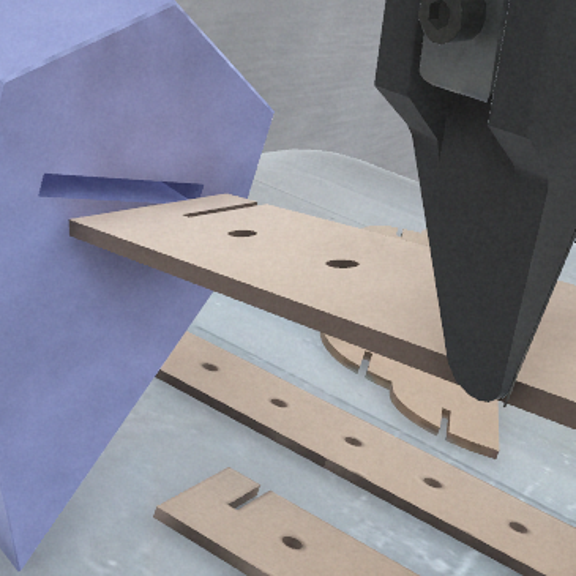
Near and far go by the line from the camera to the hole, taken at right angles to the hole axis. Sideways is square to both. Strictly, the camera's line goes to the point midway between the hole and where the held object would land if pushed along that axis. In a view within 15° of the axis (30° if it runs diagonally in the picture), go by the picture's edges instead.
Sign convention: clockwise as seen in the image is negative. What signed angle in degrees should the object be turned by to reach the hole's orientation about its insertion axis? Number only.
-12
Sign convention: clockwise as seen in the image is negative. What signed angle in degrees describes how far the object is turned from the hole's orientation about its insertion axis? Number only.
12
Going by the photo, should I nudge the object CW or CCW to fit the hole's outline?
Nudge it 12° CW.
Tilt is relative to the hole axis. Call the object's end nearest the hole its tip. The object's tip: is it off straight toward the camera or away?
Away, by 9°.
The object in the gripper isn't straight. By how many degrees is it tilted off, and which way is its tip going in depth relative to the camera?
9°, tip away from the camera
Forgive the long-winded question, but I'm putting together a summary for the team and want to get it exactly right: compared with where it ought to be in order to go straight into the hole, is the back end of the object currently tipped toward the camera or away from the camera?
Toward
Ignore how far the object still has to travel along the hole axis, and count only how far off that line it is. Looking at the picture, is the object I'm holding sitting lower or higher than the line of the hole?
lower
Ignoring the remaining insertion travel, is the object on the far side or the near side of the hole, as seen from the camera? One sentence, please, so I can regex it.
It is on the far side.
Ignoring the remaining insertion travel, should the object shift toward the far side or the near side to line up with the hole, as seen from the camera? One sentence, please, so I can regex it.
It should shift toward the near side.
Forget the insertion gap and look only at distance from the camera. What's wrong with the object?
Too far from the camera.
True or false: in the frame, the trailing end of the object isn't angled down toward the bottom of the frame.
True
